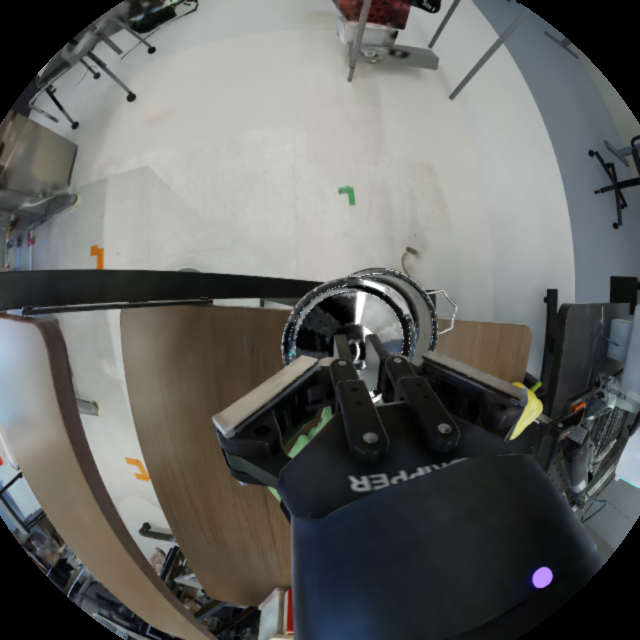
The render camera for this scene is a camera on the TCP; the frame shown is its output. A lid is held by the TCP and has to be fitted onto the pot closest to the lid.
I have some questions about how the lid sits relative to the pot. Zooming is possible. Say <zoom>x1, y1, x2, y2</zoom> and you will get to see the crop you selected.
<zoom>140, 130, 490, 480</zoom>
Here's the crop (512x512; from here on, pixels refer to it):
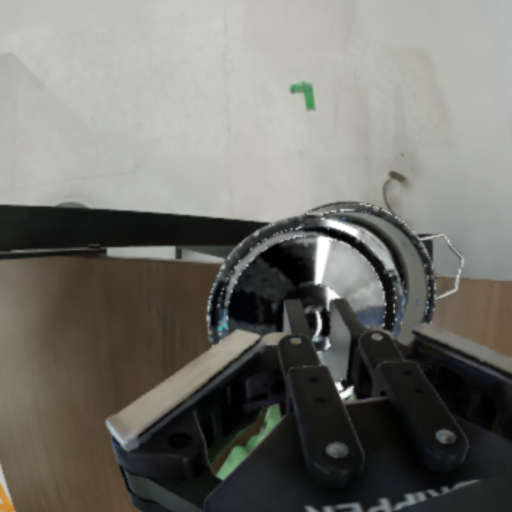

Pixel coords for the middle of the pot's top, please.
[350, 300]

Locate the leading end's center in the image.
[309, 317]

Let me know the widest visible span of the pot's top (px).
193

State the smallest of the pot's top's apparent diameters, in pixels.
181

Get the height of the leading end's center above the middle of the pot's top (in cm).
0.52

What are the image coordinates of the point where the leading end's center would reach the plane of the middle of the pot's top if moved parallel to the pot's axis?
[307, 315]

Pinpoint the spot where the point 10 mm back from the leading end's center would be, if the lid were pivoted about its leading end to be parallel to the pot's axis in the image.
[312, 322]

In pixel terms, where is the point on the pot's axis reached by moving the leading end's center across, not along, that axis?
[353, 302]

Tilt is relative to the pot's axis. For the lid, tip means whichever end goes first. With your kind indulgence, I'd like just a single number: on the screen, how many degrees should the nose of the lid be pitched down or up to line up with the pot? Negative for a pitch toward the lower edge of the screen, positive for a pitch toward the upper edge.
-3.2°

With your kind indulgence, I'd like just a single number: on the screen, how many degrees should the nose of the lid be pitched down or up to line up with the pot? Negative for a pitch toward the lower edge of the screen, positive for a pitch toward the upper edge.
-3.2°

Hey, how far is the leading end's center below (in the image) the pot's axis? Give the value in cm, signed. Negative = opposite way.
0.72

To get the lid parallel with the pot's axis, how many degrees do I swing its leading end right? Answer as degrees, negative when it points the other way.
3.0
